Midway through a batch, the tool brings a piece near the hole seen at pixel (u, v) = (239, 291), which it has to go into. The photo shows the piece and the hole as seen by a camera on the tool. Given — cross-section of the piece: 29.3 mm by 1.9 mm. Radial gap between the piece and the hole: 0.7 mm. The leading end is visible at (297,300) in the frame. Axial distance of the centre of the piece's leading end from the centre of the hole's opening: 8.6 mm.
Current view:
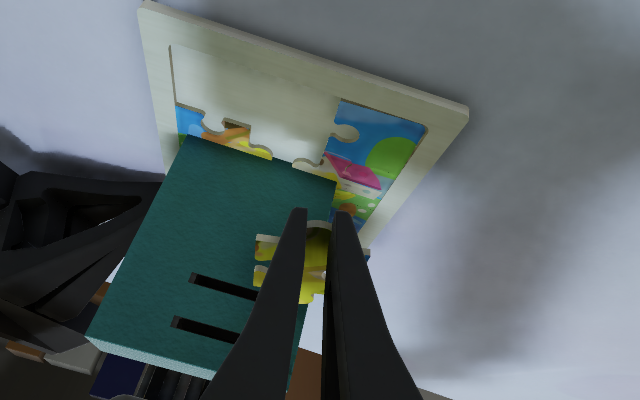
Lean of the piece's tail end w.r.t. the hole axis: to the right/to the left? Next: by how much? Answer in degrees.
Left, 6 deg
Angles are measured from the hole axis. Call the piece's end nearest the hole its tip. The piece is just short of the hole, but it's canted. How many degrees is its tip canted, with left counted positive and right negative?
-6°
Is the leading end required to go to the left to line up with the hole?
Yes
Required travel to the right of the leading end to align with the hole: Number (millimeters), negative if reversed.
-19.1
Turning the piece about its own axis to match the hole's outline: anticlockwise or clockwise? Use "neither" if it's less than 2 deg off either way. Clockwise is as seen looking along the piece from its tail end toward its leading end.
Clockwise
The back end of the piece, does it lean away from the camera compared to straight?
Yes
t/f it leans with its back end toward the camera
false
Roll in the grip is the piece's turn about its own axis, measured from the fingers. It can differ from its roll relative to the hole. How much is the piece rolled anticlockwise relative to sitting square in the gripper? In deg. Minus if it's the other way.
-1
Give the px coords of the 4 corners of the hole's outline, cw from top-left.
(197,274), (283,299), (280,308), (193,283)
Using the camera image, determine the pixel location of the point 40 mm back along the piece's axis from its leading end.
(314,244)
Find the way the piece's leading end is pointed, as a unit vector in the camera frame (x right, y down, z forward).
[-0.15, 0.55, 0.82]
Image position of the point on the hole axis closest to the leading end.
(241,283)
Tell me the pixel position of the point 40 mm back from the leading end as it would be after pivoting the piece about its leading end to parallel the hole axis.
(327,255)
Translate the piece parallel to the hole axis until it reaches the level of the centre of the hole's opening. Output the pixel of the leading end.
(292,307)
